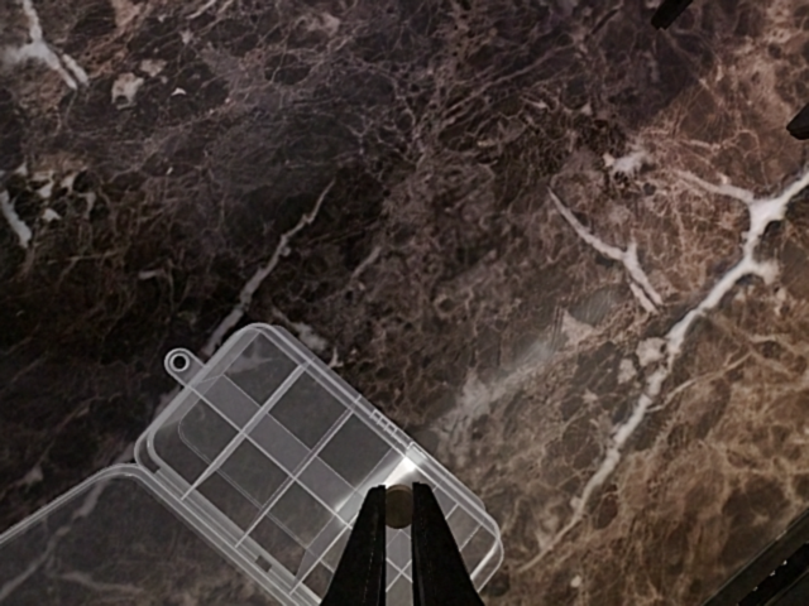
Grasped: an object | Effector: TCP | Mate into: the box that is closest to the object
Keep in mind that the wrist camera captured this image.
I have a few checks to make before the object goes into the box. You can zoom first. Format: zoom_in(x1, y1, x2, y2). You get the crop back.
zoom_in(270, 286, 590, 606)
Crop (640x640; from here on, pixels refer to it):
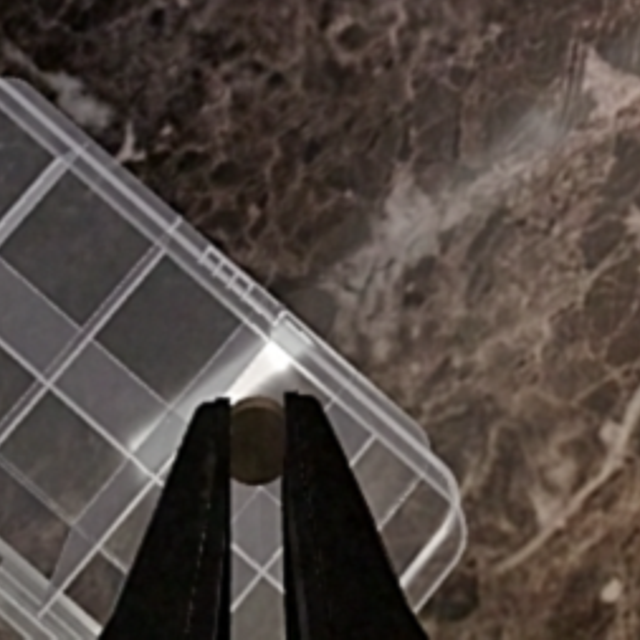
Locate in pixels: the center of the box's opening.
(160, 362)
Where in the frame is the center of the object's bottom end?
(255, 427)
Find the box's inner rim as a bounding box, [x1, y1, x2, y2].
[51, 252, 267, 475]
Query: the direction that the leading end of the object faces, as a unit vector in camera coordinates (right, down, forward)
[-0.03, 0.04, 1.00]
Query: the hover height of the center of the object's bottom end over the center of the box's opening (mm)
9
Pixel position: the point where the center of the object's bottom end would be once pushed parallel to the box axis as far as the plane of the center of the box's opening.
(255, 394)
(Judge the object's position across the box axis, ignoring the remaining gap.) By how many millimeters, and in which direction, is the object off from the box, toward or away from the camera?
3 mm away from the camera
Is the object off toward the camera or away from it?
away
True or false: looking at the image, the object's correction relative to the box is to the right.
False
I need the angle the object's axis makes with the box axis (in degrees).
0.3
